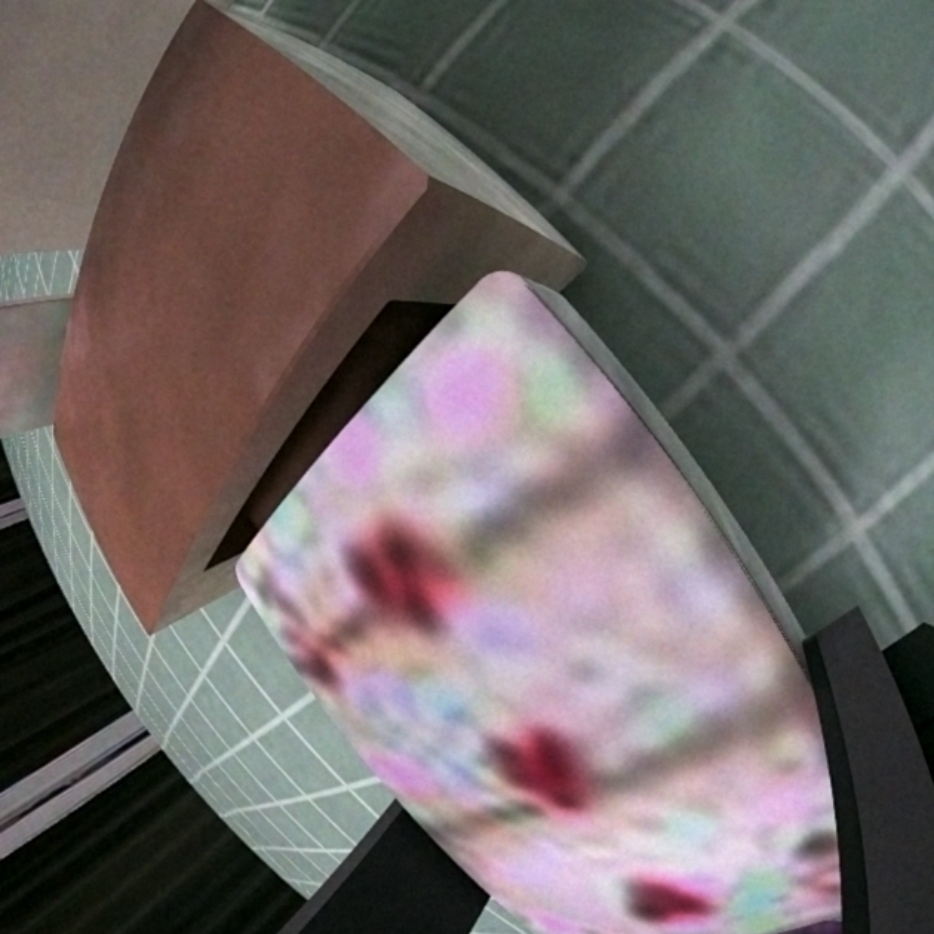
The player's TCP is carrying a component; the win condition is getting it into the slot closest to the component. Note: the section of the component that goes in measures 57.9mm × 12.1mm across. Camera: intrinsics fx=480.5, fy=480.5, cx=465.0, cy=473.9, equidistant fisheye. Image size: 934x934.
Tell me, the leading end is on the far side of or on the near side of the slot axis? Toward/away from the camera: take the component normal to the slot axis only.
near side
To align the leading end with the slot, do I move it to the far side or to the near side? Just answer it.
far side
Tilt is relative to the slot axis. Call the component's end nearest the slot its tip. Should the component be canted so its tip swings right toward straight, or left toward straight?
Left
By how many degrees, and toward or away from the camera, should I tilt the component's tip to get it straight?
3 degrees, toward the camera.
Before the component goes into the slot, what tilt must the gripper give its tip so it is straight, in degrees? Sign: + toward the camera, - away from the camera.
+3°
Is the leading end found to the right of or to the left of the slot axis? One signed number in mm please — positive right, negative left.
6.5
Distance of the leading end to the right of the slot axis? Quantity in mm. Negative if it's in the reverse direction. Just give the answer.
6.5
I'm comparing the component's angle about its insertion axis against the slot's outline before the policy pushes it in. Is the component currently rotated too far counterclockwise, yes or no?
No.
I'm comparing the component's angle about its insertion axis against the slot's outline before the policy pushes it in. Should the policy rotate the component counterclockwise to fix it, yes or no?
Yes.
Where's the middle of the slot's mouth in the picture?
(302, 462)
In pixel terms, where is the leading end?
(351, 447)
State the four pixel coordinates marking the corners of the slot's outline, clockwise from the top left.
(389, 299), (465, 305), (265, 541), (202, 572)
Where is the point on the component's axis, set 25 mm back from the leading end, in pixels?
(474, 621)
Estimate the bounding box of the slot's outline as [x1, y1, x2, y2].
[202, 299, 465, 572]
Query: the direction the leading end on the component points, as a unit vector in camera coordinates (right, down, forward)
[-0.59, -0.80, 0.14]
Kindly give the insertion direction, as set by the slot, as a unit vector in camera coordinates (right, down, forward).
[-0.61, -0.79, 0.08]
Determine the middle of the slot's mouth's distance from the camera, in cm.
7.0 cm
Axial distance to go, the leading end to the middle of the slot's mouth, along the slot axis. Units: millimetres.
5.6 mm
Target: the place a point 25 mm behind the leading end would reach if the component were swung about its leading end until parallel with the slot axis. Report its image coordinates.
(479, 616)
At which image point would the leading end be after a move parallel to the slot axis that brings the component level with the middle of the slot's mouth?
(326, 412)
